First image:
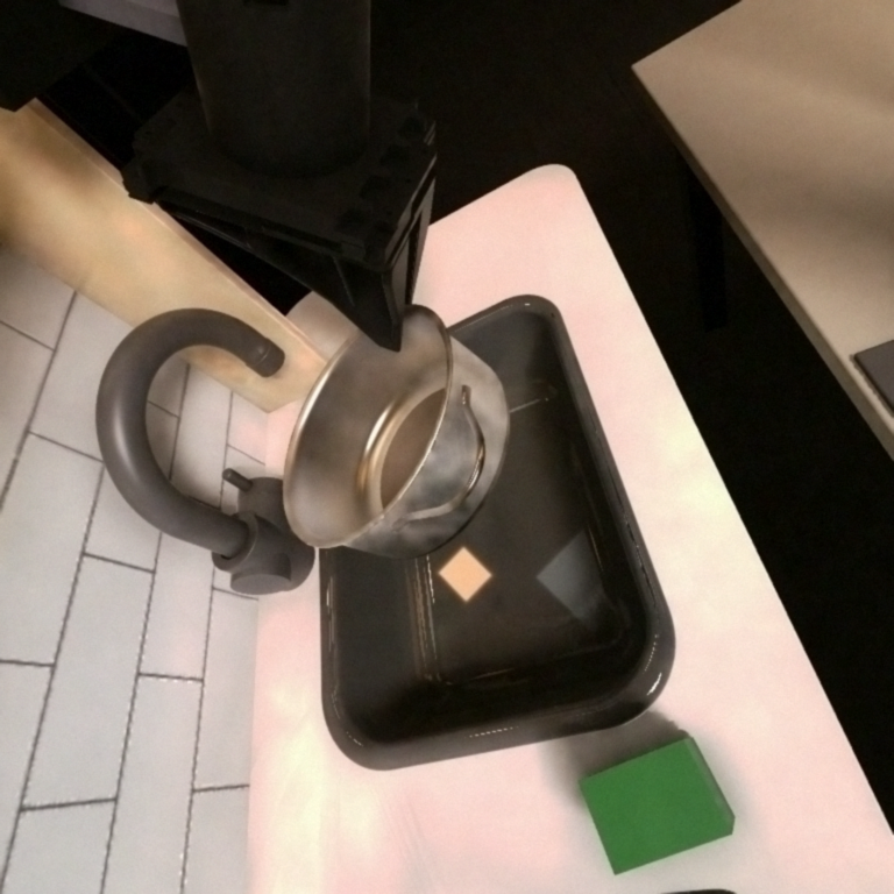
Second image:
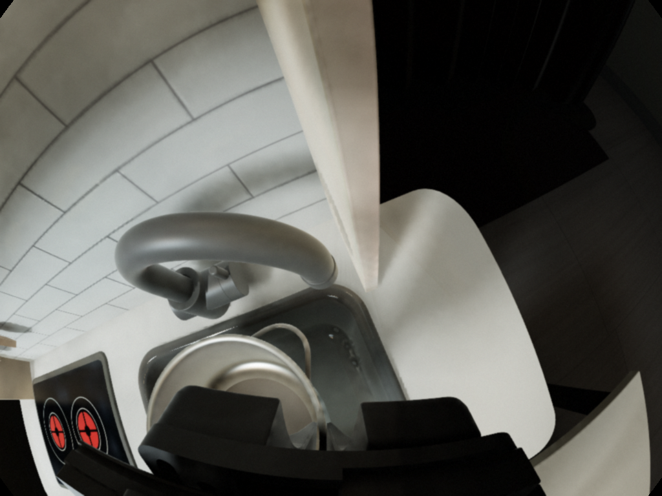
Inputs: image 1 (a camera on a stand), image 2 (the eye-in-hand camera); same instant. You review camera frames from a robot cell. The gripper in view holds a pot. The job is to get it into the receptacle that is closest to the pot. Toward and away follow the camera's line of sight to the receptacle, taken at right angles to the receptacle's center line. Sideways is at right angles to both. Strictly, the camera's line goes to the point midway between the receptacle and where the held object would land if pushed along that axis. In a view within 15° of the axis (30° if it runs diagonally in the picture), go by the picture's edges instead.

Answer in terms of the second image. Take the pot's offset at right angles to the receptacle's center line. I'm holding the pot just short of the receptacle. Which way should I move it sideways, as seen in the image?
Left.
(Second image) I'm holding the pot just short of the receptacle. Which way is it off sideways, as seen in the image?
Right.
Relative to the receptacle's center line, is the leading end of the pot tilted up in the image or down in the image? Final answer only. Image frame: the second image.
down
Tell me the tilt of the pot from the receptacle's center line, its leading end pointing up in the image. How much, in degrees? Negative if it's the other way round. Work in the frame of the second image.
-16
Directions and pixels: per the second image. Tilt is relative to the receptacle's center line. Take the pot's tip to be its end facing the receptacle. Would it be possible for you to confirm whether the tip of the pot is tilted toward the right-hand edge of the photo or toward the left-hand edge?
It is tilted toward the right-hand edge.
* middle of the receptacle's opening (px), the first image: (449, 498)
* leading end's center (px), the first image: (433, 457)
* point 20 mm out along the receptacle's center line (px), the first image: (432, 484)
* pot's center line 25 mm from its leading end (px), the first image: (397, 440)
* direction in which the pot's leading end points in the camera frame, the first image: [0.68, 0.37, 0.63]
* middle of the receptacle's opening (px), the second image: (251, 425)
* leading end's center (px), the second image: (257, 432)
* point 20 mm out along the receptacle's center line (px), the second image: (240, 431)
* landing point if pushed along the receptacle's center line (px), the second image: (268, 424)
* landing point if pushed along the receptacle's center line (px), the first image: (450, 472)
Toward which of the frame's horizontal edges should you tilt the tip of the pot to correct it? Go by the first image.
Toward the bottom edge
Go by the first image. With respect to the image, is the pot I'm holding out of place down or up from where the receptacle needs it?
up
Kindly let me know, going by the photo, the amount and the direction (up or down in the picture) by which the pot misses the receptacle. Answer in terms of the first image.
Up, 11 mm
